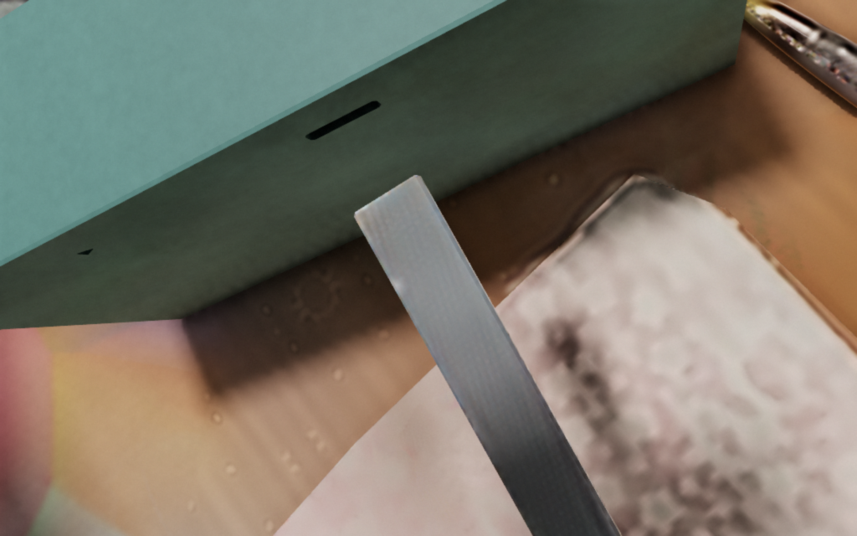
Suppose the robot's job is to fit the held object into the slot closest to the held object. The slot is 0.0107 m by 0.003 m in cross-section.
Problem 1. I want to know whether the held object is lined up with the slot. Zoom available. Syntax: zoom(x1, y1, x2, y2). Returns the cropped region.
zoom(150, 0, 630, 480)
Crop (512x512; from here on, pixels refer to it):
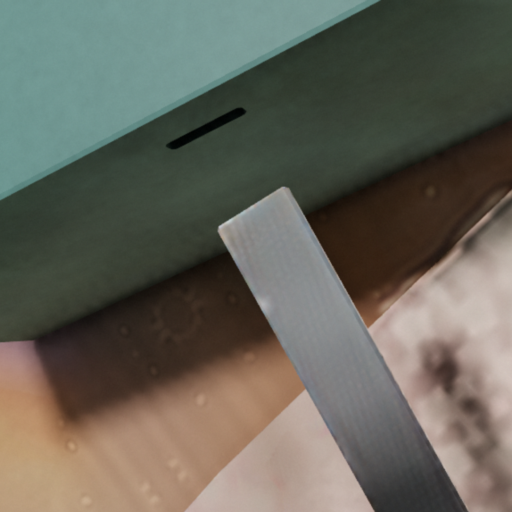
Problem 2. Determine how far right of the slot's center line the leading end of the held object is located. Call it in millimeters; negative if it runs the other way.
2
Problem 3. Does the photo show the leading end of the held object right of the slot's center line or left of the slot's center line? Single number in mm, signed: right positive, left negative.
2
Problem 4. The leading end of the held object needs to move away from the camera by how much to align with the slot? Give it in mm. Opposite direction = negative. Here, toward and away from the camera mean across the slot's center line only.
3
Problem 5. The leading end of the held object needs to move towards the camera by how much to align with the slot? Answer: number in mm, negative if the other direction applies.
-3
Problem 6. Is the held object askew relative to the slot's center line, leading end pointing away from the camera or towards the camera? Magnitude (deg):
Towards, 8 deg
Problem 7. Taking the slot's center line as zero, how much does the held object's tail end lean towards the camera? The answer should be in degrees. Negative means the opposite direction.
-8
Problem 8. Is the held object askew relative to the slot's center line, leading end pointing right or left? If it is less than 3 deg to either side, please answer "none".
Left
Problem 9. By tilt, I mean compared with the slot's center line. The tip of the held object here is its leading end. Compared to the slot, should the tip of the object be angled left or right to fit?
Right.
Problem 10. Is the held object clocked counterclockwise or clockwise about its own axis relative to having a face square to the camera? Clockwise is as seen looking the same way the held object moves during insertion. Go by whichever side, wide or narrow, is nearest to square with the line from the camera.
Counterclockwise
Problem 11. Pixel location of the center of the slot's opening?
[205, 129]
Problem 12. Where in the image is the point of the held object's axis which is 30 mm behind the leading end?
[380, 436]
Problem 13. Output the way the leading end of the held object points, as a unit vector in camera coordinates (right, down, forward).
[-0.49, -0.87, 0.00]
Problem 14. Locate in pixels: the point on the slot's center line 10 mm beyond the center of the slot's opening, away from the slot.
[234, 205]
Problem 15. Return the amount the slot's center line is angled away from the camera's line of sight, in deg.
70 deg
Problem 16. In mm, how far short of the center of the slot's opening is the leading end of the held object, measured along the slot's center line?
12 mm
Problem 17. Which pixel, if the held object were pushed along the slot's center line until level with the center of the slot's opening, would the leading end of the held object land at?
[215, 114]
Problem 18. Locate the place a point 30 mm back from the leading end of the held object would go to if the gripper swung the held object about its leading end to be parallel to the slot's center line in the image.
[347, 457]
